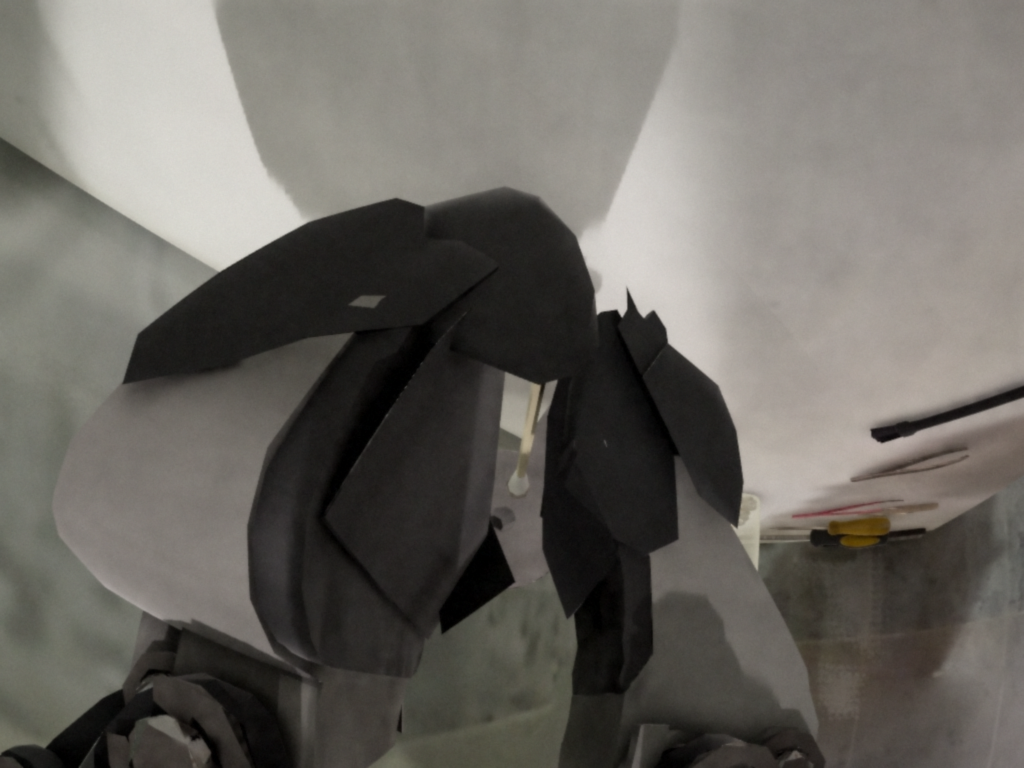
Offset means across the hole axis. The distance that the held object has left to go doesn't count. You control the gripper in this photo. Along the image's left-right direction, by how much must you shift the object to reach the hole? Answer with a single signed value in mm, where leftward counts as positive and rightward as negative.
+0.9 mm
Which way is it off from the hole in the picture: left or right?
Right
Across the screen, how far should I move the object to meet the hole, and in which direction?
0.9 mm to the left
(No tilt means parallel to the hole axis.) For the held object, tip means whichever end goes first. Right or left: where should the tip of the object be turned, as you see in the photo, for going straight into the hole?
left
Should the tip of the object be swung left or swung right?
It should be swung left.
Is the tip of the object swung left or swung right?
It's swung right.
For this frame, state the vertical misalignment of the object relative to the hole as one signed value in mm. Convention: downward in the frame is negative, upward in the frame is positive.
+4.8 mm
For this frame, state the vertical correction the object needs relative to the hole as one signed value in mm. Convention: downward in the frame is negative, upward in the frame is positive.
-4.8 mm
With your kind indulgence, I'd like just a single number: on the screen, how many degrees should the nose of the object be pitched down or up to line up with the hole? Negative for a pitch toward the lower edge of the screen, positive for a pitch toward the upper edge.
+10.2°
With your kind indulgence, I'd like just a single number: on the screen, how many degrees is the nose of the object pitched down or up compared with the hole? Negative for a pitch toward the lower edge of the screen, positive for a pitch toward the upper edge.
-10.2°
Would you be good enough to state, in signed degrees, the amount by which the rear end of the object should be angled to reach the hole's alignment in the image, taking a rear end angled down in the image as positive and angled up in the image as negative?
+10.2°
